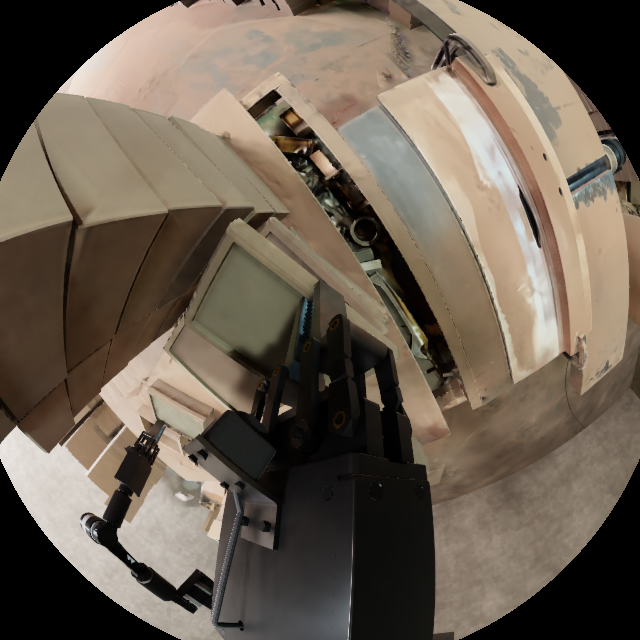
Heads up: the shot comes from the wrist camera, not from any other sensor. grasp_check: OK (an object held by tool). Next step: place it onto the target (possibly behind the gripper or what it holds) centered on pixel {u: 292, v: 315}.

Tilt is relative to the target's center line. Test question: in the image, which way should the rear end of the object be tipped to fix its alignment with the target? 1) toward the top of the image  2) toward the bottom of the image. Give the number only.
1

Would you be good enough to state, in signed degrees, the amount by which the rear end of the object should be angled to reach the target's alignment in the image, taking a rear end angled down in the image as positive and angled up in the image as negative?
-12°

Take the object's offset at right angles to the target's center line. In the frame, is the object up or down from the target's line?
It's up from the line in the frame.

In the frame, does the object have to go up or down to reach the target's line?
It has to go down in the frame.

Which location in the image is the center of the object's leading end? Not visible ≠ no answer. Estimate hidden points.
(282, 331)

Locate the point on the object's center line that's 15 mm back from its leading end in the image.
(278, 342)

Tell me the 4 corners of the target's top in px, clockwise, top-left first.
(269, 219), (387, 332), (312, 389), (210, 300)

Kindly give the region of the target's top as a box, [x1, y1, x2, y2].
[210, 219, 387, 389]

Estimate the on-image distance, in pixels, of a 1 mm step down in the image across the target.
0.8

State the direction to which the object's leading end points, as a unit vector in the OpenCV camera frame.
[0.17, -0.60, 0.79]

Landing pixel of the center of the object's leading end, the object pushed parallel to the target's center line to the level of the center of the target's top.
(295, 311)

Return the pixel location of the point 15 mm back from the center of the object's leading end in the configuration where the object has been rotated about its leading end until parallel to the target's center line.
(277, 339)

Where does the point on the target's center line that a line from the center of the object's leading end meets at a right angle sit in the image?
(279, 335)
